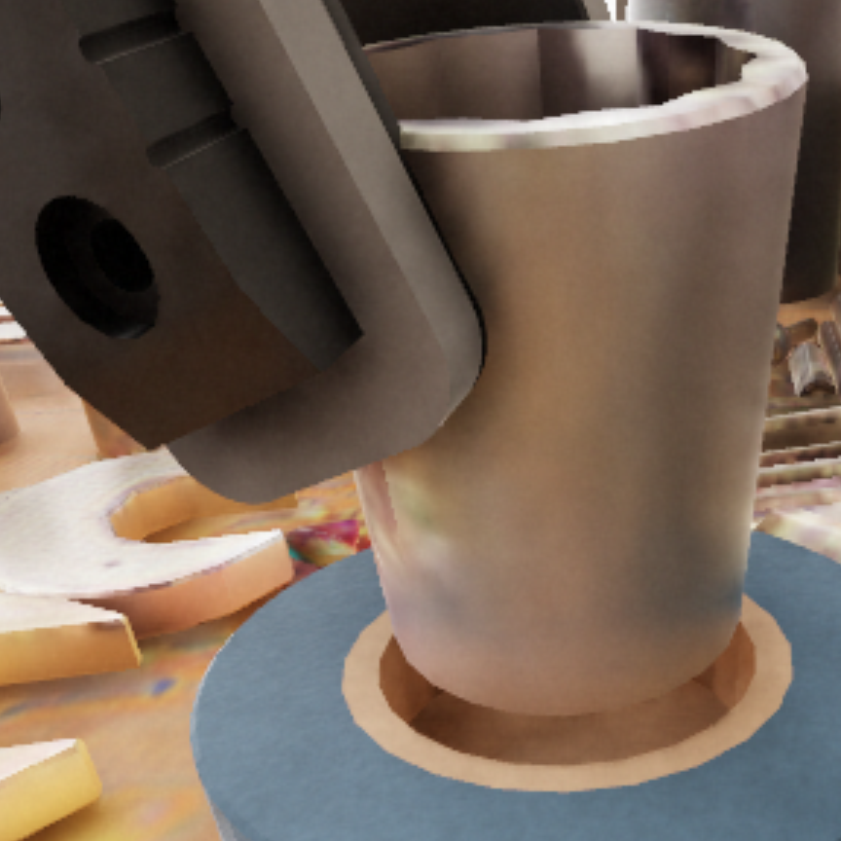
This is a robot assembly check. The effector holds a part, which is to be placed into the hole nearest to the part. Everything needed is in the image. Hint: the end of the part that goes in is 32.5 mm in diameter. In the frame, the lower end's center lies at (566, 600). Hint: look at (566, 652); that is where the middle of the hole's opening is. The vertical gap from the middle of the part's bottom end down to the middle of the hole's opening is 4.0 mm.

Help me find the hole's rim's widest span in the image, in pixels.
378 px
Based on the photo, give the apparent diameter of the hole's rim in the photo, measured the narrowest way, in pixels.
197 px
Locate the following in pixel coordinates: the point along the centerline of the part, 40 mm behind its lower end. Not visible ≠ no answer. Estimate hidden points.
(532, 73)
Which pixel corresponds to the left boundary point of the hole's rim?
(378, 661)
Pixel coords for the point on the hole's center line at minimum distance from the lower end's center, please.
(564, 614)
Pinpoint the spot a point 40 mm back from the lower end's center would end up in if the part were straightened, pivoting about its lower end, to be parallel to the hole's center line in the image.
(541, 63)
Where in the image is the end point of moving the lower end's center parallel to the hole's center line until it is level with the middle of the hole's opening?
(568, 638)
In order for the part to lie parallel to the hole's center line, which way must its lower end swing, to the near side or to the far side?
Near side
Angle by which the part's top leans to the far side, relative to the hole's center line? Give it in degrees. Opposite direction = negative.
-7
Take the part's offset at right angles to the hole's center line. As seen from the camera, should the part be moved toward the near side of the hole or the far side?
near
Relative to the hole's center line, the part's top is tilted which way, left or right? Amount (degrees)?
Left, 1 degree
